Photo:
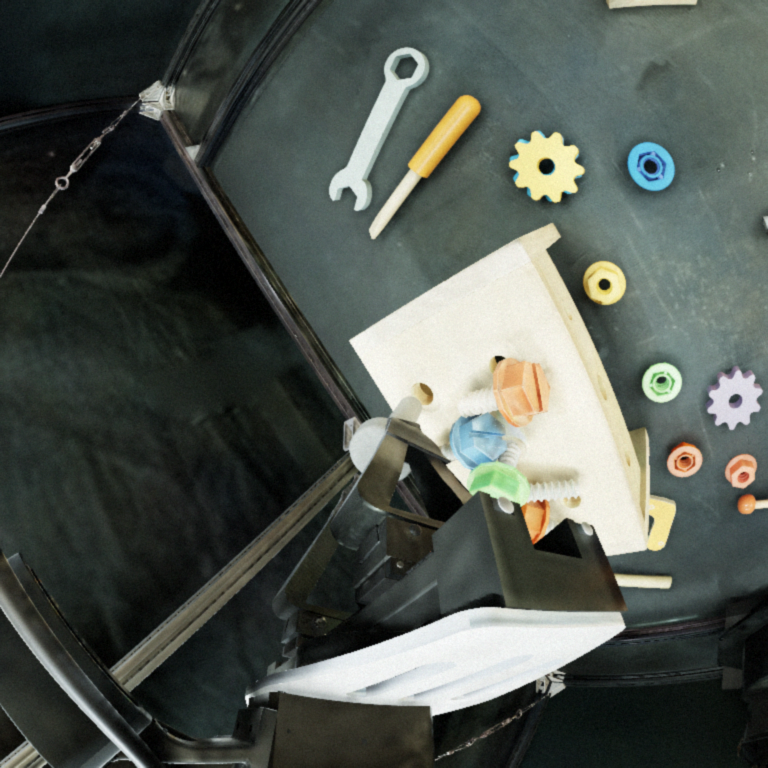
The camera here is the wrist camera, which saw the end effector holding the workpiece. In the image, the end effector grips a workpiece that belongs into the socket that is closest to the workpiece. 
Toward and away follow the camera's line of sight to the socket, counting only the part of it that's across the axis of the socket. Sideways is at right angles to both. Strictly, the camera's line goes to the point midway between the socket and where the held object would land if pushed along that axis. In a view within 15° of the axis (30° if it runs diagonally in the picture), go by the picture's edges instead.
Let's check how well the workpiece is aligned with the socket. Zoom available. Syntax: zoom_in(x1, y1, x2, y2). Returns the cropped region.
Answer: zoom_in(340, 360, 440, 460)
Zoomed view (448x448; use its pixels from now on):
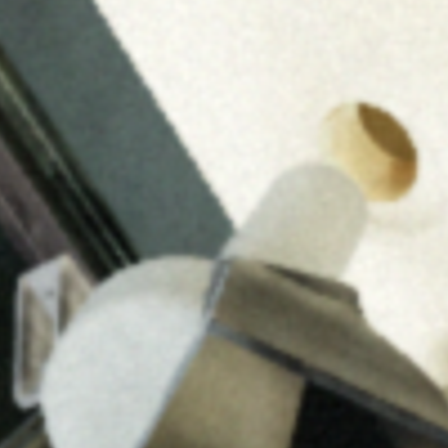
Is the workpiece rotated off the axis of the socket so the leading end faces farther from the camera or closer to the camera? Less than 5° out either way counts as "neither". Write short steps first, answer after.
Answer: If it were straight, the workpiece would be seen about 43° from end-on
It's seen about 31° from end-on
Its back end leans 43 - 31 = 12° closer to the camera, so its leading end points farther from the camera
Final answer: Farther
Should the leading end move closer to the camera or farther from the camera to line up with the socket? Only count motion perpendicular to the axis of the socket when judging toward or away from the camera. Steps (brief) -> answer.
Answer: Leading end at [318, 208], socket at [367, 153]
Gap along the axis ≈ 10.7 mm
Pushed straight in, it lands at [355, 171]
Its miss has a component of 21.7 px farther from the camera
Scale that way ≈ 5.56 px/mm
Offset = 21.7 / 5.56 = 3.9 mm
Final answer: Closer
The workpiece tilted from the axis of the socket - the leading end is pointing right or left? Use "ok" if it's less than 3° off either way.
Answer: Left
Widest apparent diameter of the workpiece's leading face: 106 px
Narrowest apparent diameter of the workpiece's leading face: 90 px
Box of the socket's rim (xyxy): [318, 102, 418, 202]
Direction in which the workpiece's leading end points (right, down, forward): [0.33, -0.38, 0.86]
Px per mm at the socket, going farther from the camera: 5.6
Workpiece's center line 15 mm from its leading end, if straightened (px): [261, 266]
